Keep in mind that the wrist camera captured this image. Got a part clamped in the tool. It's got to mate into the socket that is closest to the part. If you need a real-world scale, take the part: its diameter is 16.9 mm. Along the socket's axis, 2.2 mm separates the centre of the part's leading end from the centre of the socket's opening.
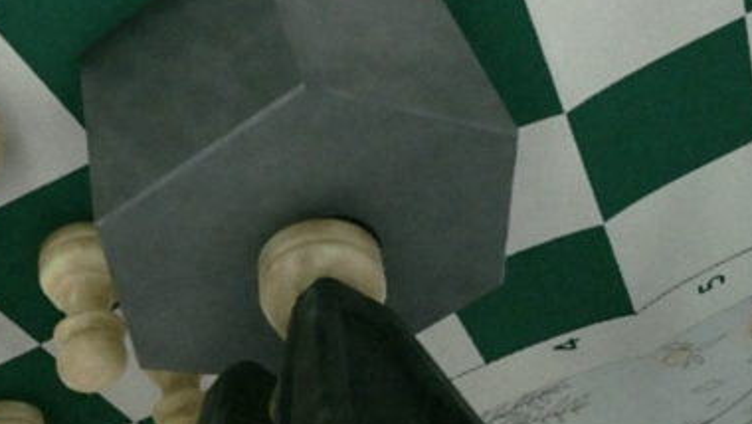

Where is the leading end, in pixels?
x=319, y=261
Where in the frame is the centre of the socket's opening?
x=320, y=259
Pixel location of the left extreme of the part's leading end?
x=260, y=273
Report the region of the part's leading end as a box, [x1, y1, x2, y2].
[258, 216, 380, 303]
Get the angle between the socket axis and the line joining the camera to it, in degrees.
52 degrees
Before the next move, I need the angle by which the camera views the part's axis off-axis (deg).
46 degrees
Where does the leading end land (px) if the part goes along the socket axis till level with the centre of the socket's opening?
x=315, y=249
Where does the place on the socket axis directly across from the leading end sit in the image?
x=324, y=271
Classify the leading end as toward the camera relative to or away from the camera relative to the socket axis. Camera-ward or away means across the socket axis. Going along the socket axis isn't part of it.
Toward
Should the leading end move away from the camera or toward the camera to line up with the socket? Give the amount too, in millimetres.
Away, 2.5 mm
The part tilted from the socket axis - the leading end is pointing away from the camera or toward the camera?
Away
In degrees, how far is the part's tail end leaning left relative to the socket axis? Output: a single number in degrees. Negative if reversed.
8
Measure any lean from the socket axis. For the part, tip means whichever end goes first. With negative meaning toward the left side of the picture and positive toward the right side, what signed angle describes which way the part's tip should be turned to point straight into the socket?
-8°
